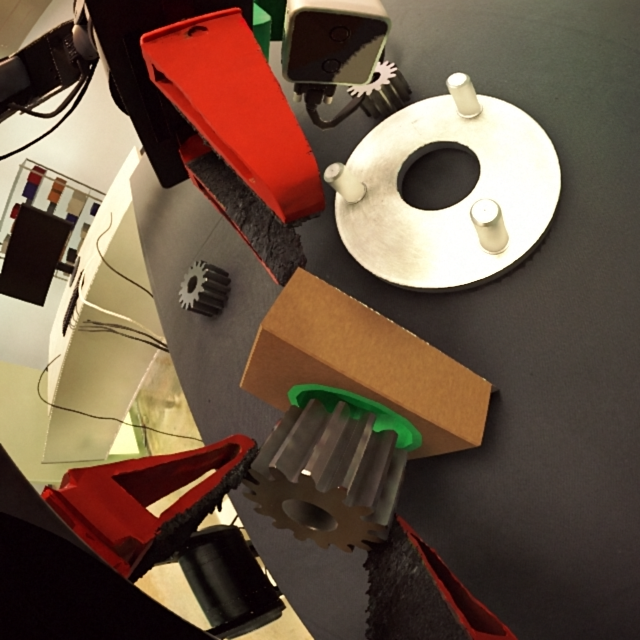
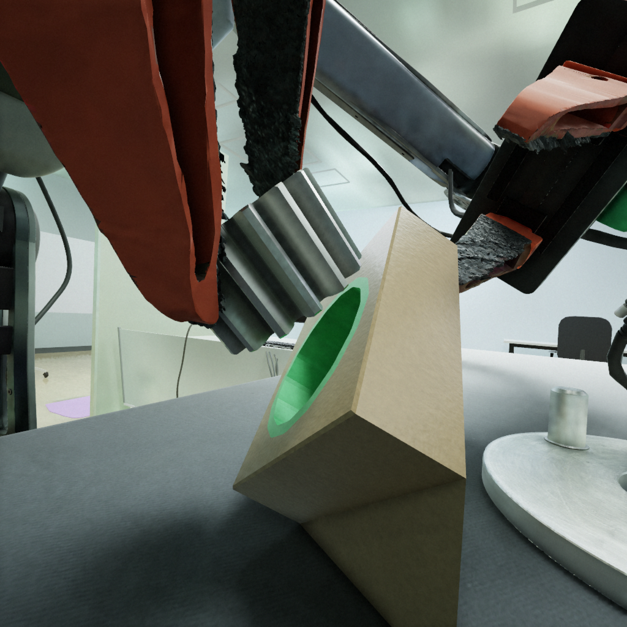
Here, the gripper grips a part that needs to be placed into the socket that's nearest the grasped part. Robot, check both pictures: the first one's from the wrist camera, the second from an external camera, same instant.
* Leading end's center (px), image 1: (340, 450)
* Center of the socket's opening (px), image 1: (352, 422)
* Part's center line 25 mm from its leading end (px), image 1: (309, 515)
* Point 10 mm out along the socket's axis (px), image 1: (342, 448)
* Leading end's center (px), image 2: (293, 300)
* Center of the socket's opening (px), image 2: (314, 352)
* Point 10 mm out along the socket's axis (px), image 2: (285, 334)
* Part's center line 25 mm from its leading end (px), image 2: (234, 219)
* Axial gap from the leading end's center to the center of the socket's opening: 1.3 cm
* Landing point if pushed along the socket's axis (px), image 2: (335, 326)
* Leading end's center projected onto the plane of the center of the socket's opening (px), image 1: (355, 413)
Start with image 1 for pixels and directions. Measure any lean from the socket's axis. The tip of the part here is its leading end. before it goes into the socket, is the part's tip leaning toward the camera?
no
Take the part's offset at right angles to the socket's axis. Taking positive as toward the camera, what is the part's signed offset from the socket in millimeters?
+10 mm
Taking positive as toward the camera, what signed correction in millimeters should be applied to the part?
-10 mm
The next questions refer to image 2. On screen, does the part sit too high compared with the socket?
Yes
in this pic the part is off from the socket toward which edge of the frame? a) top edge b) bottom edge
a
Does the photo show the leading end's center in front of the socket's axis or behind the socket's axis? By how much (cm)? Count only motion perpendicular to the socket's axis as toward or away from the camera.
In front, 0.5 cm
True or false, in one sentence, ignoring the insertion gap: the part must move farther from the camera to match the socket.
True, it must move farther from the camera.
